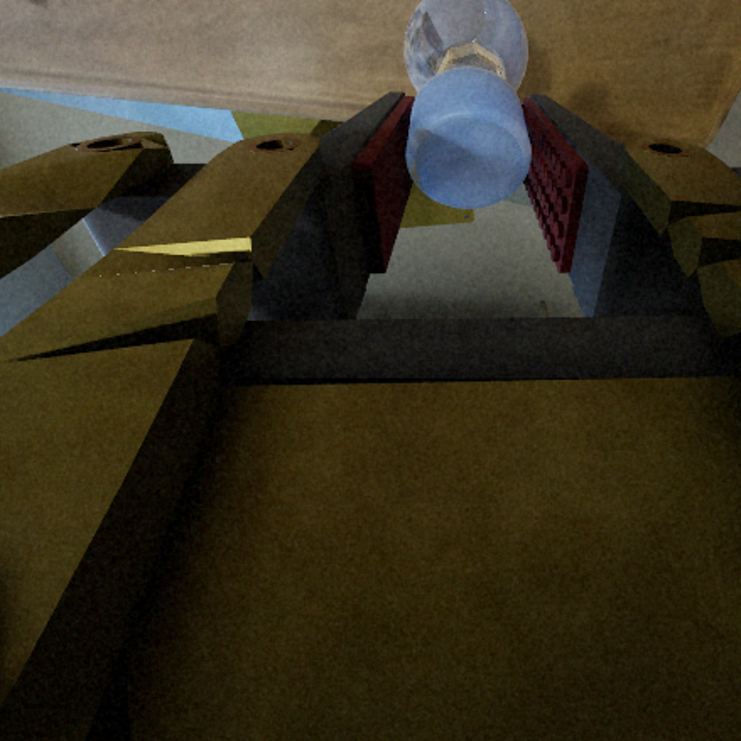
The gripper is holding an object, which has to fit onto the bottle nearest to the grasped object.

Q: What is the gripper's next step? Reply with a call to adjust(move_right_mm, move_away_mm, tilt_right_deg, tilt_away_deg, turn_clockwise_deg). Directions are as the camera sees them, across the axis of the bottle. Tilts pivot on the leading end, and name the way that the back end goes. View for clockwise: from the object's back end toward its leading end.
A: adjust(2.5, 0.4, 1, -9, 0)
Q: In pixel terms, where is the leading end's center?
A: (467, 119)
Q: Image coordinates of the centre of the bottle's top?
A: (472, 92)
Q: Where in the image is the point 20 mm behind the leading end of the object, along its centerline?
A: (469, 160)
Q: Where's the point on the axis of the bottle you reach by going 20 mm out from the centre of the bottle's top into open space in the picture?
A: (475, 112)
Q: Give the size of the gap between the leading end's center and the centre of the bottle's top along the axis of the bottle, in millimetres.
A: 26.7 mm
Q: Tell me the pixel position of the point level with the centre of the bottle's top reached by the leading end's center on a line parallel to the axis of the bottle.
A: (465, 92)
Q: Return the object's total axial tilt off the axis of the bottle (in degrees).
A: 9 deg
